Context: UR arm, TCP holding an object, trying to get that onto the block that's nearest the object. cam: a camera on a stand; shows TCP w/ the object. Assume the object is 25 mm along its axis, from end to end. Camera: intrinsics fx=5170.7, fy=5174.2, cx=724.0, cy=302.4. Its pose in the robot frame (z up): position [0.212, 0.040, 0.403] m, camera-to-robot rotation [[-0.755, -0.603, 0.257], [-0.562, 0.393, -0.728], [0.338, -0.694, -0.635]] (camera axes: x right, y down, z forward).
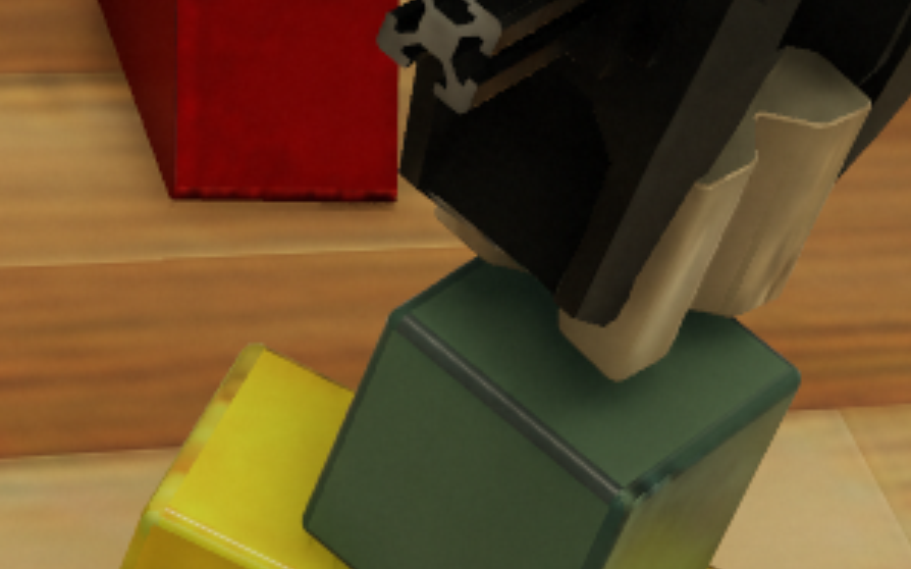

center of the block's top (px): (602, 339)
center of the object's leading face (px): (609, 255)
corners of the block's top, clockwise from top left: (386, 307), (578, 183), (812, 370), (628, 505)
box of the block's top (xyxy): [386, 183, 812, 505]
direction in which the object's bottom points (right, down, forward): [-0.33, 0.70, 0.64]
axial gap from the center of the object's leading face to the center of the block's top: 0.002 m
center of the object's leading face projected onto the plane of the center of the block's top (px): (600, 273)
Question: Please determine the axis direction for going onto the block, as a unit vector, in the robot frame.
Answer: [0.00, 0.00, -1.00]
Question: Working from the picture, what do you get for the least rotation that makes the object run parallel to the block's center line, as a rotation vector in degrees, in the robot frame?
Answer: [0, -1, 0]
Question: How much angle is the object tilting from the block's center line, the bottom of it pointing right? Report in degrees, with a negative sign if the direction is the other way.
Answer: 1
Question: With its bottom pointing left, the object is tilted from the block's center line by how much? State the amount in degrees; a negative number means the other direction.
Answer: -1
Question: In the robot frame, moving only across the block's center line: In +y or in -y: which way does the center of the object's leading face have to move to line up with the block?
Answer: +y
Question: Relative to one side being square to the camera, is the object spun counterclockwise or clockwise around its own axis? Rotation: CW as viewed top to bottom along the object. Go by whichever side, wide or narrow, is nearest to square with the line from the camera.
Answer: clockwise
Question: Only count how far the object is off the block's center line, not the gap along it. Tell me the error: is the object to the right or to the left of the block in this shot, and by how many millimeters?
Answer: To the left, 3 millimeters
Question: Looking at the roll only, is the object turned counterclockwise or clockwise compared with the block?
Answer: clockwise
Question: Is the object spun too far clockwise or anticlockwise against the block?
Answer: clockwise
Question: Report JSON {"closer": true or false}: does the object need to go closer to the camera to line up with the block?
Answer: {"closer": true}
